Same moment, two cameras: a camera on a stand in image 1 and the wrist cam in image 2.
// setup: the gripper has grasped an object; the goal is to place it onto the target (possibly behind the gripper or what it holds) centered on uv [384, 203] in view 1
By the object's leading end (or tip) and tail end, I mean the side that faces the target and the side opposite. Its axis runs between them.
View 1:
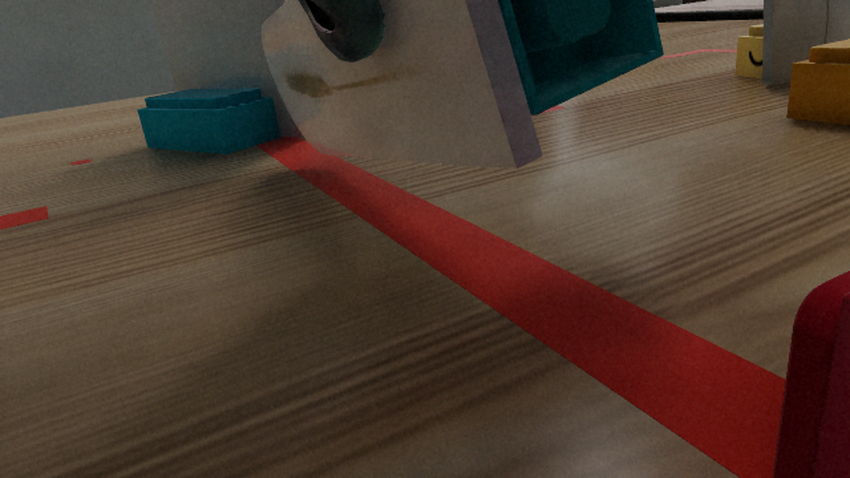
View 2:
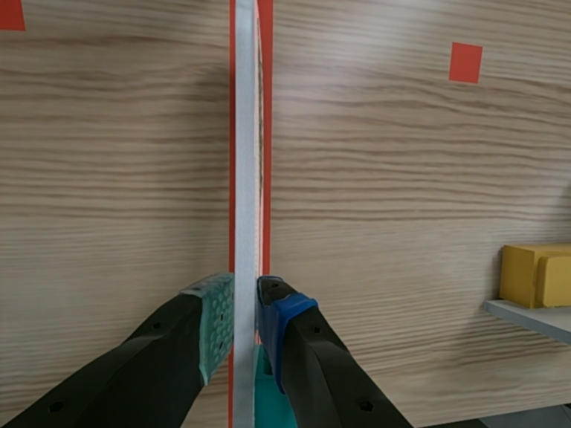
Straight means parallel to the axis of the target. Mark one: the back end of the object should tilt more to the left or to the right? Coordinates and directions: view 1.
right
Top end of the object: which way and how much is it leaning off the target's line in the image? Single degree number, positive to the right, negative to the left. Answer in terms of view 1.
-13°
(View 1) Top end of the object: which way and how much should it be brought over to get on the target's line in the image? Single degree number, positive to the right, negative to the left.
13°
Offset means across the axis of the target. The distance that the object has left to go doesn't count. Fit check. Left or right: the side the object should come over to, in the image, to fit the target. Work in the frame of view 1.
Left
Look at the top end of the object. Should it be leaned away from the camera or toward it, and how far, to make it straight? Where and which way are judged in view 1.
Toward the camera, 3 degrees
